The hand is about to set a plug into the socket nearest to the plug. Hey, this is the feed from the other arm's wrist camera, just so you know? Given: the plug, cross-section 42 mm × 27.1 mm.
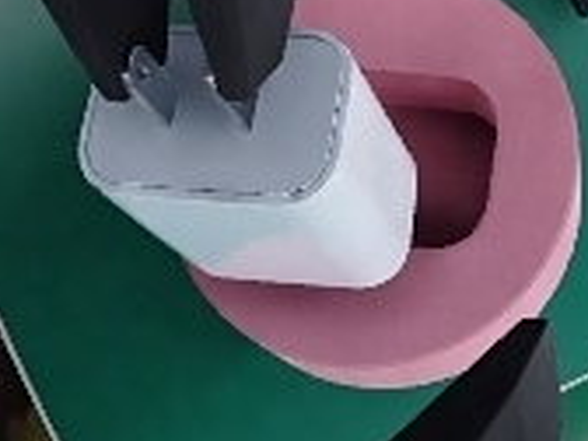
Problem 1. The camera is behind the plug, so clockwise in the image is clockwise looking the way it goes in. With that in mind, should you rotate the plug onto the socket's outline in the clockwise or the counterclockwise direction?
Rotate it in the clockwise direction.
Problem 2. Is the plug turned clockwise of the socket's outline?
No.
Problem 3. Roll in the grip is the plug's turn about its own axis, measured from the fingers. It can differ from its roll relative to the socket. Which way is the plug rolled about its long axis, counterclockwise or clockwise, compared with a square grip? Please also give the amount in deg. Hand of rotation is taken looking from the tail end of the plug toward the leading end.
3° counterclockwise
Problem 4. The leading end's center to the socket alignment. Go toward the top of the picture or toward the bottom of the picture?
Up
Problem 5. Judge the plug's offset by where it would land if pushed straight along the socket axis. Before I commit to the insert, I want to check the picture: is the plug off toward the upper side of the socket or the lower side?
It's off toward the lower side in the picture.
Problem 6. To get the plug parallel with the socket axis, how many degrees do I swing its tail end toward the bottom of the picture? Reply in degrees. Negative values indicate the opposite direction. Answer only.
1
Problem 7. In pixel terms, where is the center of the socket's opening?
[364, 152]
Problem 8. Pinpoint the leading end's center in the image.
[300, 209]
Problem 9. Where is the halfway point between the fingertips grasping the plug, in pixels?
[194, 85]
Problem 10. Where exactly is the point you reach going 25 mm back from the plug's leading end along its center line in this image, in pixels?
[251, 155]
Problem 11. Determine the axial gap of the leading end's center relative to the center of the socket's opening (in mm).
3.5
